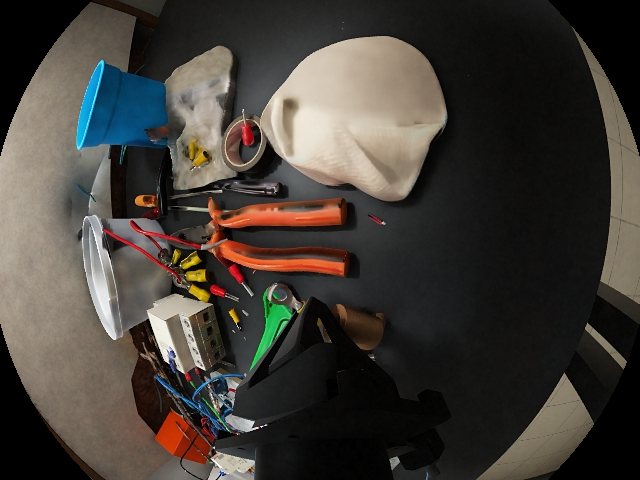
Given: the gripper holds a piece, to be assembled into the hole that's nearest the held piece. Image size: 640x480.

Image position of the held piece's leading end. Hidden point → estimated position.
(321, 318)
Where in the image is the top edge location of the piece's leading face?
(325, 310)
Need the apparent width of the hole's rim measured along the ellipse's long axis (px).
21 px
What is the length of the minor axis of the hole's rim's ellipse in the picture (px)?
11 px
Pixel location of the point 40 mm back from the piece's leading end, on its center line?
(274, 291)
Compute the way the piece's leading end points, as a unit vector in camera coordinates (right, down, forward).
[0.76, 0.56, 0.32]
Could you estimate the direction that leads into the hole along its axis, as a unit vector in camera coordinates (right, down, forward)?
[0.84, 0.42, 0.36]
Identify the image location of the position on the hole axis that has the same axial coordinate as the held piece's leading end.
(323, 319)
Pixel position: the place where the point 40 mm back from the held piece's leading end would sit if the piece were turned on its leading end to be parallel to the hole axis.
(270, 300)
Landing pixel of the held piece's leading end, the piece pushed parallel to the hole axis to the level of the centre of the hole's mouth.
(332, 321)
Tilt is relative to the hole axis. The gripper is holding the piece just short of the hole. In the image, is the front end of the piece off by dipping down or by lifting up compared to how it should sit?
down
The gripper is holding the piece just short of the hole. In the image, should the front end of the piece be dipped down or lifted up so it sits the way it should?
up
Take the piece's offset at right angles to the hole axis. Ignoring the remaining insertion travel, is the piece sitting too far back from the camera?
Yes.
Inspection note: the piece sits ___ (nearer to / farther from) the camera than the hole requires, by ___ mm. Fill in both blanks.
Farther from, 2.7 mm
